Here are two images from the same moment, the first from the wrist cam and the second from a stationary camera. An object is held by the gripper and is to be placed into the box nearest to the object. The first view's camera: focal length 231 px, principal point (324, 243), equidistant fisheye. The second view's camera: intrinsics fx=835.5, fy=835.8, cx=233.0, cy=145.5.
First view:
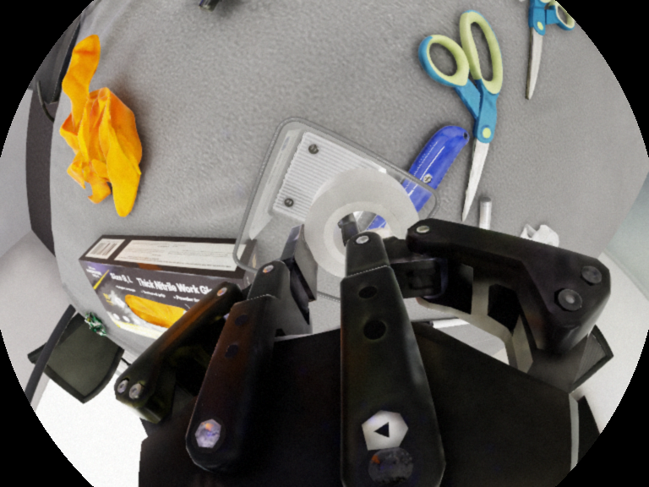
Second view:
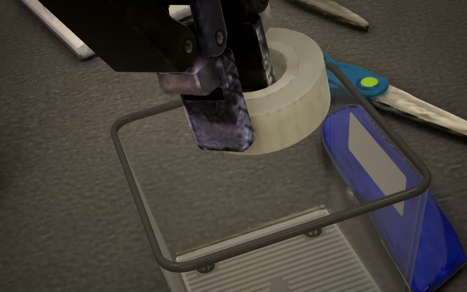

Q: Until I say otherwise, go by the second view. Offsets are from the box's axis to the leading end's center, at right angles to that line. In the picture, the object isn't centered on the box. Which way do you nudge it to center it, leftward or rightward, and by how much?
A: Leftward, 4 mm
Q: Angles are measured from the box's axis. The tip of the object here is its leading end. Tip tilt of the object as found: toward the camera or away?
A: As found, the tip is tilted 6° away from the camera.
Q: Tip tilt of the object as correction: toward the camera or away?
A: As correction, the tip should be tilted 6° toward the camera.
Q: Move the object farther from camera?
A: No
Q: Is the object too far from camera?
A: Yes
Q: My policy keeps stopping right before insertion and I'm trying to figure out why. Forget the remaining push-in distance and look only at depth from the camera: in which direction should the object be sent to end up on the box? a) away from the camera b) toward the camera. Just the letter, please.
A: b
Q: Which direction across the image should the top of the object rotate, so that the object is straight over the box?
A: Right
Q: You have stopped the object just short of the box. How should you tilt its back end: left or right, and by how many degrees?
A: Right, 4°
